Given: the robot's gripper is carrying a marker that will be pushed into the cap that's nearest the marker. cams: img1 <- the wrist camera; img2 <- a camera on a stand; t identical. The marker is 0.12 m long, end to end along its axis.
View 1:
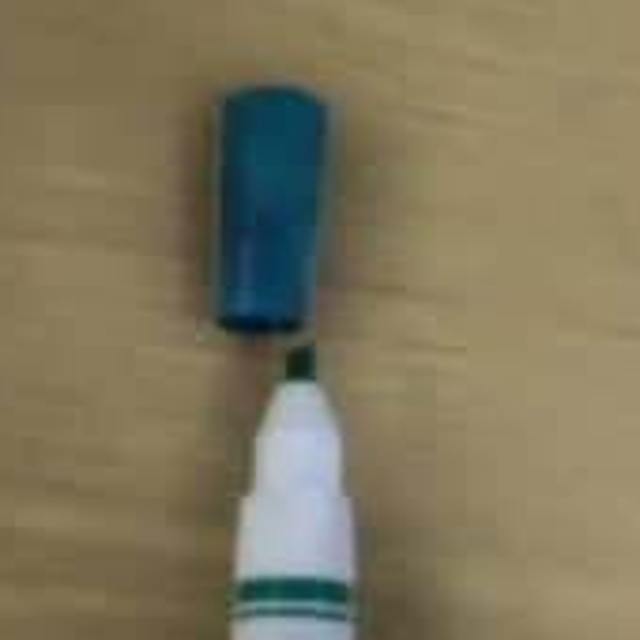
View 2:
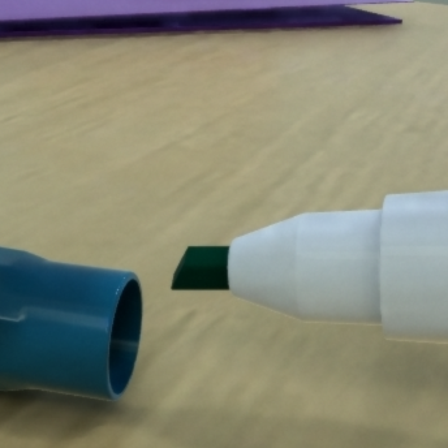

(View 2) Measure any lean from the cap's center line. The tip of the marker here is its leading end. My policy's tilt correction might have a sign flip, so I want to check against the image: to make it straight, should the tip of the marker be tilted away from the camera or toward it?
The tip should be tilted toward the camera.

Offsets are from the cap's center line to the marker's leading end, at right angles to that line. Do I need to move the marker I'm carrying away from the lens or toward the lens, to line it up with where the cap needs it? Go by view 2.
I need to move it toward the lens.

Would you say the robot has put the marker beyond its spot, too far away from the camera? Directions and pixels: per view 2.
Yes

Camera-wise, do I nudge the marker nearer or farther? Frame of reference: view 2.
nearer

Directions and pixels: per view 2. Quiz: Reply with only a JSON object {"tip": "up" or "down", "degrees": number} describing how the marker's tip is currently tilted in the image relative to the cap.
{"tip": "down", "degrees": 7}

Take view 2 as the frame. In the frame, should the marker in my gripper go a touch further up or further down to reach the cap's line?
down

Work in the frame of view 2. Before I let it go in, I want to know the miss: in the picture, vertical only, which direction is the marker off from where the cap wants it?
Up

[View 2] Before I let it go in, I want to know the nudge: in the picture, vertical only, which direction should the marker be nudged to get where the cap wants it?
Down
